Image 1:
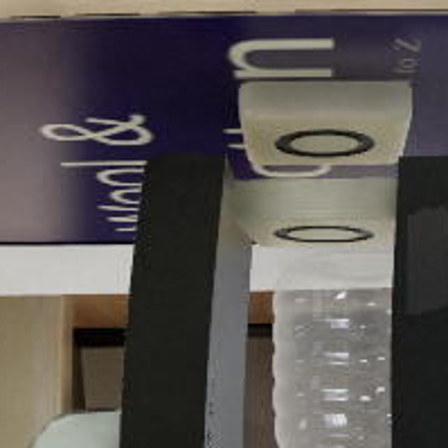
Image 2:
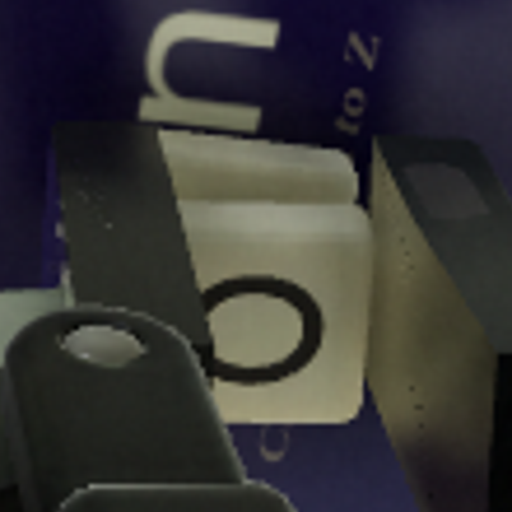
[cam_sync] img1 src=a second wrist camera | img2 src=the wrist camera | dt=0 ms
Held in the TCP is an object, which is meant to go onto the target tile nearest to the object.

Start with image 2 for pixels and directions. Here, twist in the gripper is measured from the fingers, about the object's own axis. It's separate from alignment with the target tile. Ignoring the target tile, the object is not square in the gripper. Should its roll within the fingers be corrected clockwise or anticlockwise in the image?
Clockwise
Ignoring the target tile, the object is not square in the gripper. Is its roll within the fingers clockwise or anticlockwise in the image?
Anticlockwise
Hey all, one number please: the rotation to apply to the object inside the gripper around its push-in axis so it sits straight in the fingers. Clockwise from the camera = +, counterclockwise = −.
2°
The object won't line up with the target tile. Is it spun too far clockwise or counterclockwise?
It's spun 8° too far counterclockwise.
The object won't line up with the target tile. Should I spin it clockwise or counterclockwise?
Spin it 8° clockwise.
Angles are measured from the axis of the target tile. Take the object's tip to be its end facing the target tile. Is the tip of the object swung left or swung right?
It's swung right.
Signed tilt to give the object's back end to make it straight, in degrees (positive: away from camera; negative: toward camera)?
-2°
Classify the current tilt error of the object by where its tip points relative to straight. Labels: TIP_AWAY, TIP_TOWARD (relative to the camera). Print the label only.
TIP_TOWARD
